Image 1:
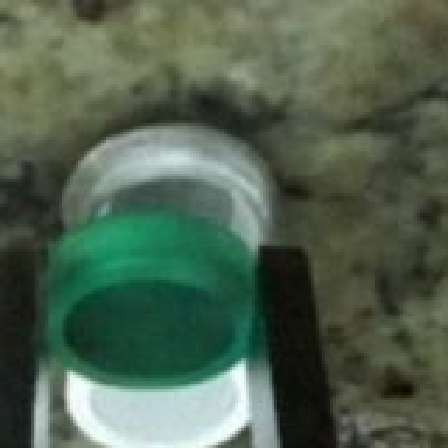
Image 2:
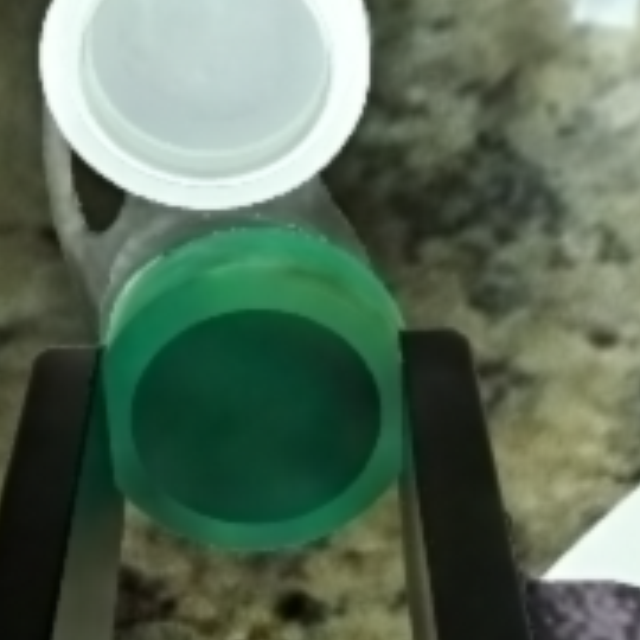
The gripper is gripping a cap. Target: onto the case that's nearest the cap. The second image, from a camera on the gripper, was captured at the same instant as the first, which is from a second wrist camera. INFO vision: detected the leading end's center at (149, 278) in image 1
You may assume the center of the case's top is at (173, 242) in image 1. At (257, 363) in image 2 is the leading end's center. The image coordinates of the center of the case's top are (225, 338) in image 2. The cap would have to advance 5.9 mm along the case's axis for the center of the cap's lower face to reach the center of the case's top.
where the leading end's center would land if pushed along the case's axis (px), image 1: (148, 248)
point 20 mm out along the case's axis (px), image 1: (180, 349)
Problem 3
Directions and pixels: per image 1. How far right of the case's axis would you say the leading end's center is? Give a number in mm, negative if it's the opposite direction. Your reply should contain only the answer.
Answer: -3.7
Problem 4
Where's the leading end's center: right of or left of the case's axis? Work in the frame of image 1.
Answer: left
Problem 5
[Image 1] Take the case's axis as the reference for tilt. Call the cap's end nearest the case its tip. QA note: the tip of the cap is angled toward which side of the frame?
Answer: Right
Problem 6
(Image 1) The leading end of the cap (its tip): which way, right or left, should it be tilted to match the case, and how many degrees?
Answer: Left, 2°
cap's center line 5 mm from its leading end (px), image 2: (257, 393)
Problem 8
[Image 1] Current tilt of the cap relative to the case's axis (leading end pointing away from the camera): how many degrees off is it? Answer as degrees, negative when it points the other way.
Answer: -6
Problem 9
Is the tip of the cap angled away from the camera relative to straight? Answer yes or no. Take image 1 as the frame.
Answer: no
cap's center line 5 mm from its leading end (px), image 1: (149, 307)
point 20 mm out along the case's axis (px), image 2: (214, 483)
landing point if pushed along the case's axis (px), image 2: (258, 326)
